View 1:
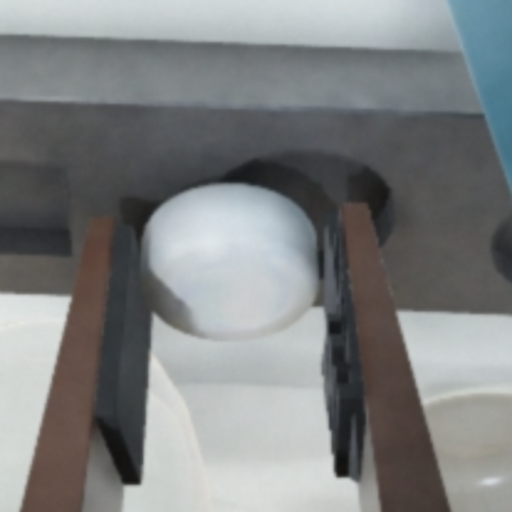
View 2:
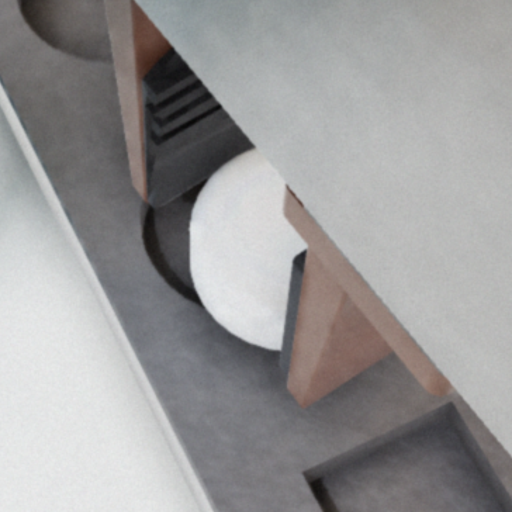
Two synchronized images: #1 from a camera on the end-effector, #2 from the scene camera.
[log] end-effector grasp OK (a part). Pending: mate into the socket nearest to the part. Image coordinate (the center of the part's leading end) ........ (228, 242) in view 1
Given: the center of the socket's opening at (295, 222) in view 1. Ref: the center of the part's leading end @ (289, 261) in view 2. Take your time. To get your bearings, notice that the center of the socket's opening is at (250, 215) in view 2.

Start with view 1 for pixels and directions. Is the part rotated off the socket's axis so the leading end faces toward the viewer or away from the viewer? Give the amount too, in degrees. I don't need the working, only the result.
0°
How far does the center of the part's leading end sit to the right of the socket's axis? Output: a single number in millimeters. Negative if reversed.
-12.5
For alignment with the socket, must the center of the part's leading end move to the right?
yes
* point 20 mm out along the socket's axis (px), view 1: (303, 309)
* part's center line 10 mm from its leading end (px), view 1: (228, 285)
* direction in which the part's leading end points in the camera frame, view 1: [0.05, -0.74, 0.67]
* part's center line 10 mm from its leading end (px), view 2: (292, 232)
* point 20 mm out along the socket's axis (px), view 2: (251, 154)
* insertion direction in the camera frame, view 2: [0.06, 0.48, 0.87]
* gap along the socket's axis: 5.0 mm
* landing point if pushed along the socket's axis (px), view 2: (288, 274)
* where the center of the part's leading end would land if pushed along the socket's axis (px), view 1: (228, 222)
